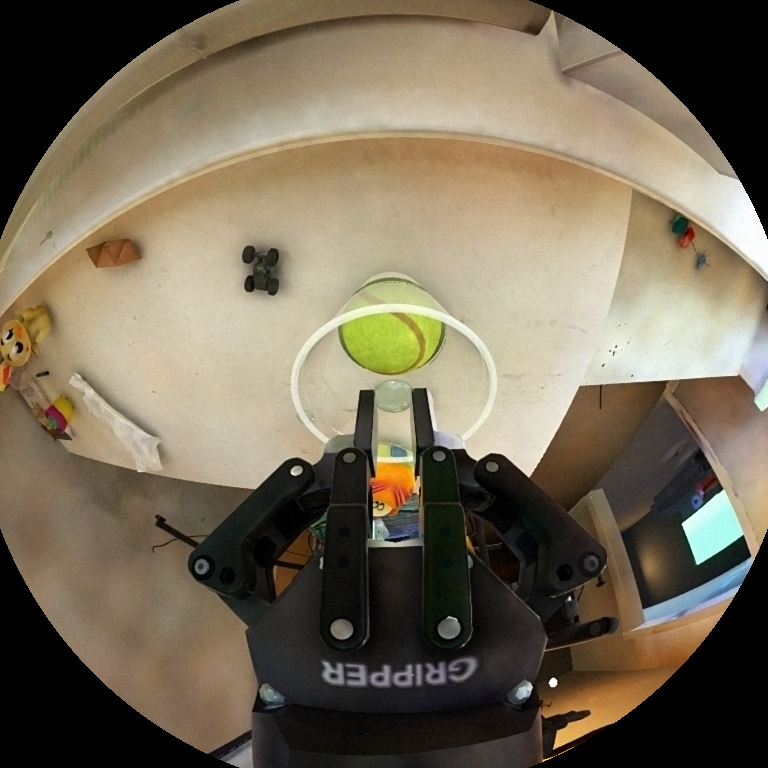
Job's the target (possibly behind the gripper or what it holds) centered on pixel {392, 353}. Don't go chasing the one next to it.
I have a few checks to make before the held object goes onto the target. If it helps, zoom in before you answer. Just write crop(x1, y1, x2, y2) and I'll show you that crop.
crop(330, 310, 430, 410)
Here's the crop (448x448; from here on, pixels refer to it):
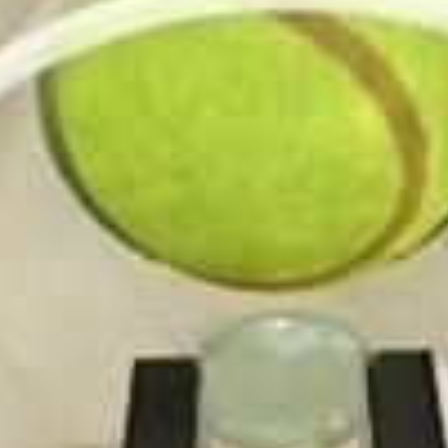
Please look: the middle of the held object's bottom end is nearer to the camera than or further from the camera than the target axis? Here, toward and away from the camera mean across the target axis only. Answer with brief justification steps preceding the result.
Leading end at [285, 366], target at [281, 195]
Gap along the axis ≈ 30.4 mm
Pushed straight on, it lands at [279, 205]
Its miss has a component of 10.1 px further from the camera
Scale that way ≈ 6.57 px/mm
Offset = 10.1 / 6.57 = 1.5 mm
Answer: Further
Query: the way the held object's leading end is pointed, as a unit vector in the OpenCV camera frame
[0.01, -0.71, 0.71]
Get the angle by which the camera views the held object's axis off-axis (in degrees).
47°
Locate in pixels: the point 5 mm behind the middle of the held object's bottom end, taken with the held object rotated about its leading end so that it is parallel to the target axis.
[286, 398]
